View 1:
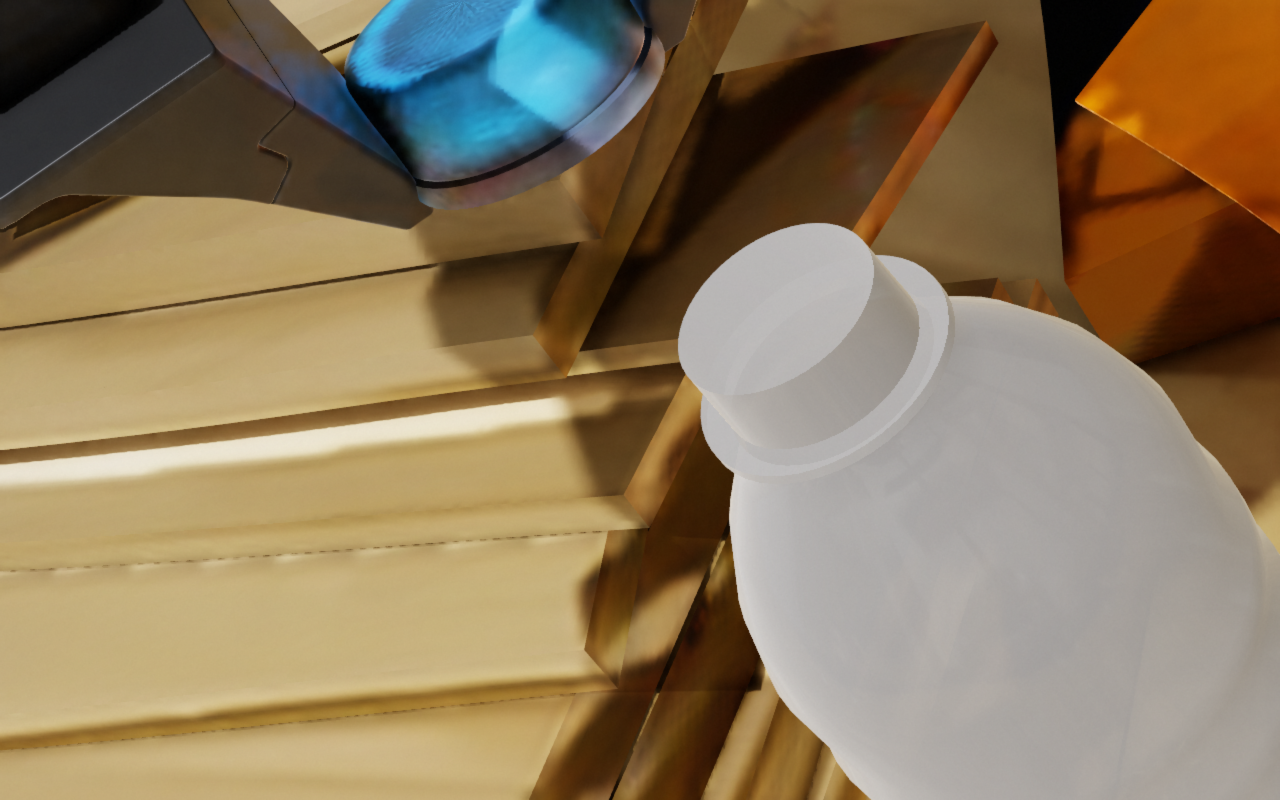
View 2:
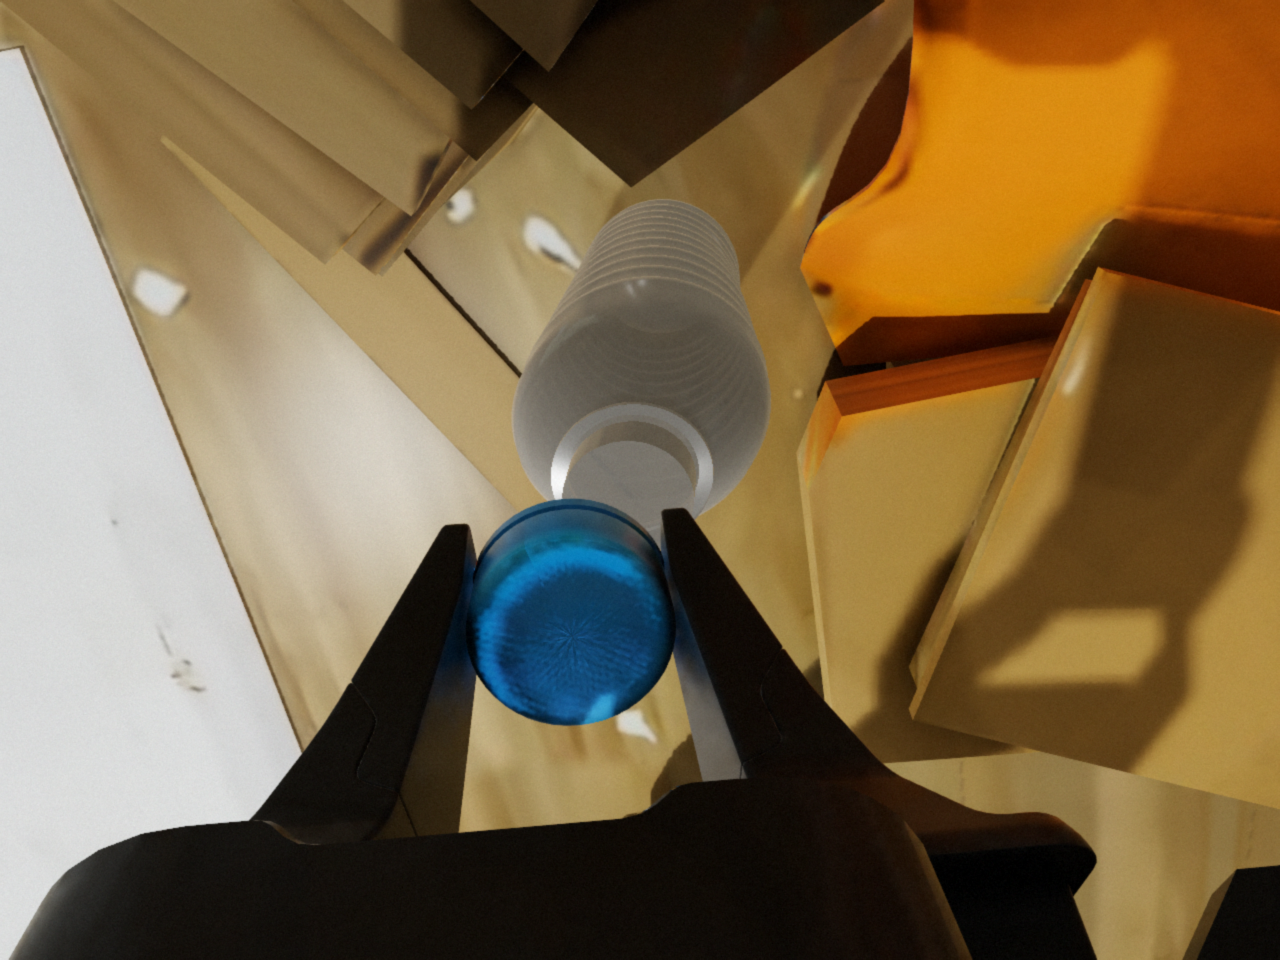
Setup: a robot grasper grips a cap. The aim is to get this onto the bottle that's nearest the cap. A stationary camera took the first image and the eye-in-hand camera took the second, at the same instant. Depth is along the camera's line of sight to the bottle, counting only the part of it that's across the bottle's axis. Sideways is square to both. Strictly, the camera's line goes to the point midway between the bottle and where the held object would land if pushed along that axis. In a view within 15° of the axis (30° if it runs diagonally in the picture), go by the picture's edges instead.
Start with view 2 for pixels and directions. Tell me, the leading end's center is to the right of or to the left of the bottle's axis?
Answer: left

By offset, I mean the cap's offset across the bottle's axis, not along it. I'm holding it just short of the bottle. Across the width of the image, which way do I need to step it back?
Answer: To the right.

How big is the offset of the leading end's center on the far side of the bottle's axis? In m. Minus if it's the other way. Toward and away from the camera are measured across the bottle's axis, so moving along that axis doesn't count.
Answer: -0.0026

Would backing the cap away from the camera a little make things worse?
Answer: No

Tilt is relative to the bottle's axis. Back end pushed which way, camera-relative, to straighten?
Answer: Away from the camera.

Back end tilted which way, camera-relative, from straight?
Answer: Toward the camera.
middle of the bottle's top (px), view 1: (774, 307)
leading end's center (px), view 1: (536, 117)
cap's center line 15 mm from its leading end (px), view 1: (468, 8)
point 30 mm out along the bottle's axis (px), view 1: (648, 138)
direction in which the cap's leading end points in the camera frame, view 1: [0.47, 0.73, 0.50]
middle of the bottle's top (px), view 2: (628, 500)
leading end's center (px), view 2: (571, 592)
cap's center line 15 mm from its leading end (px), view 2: (572, 633)
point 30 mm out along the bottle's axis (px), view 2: (624, 581)
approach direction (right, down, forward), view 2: [0.01, -0.44, 0.90]
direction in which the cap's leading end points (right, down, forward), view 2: [-0.08, -0.29, 0.95]
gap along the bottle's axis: 0.0389 m
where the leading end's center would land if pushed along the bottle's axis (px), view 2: (585, 485)
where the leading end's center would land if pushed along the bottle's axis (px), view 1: (706, 335)
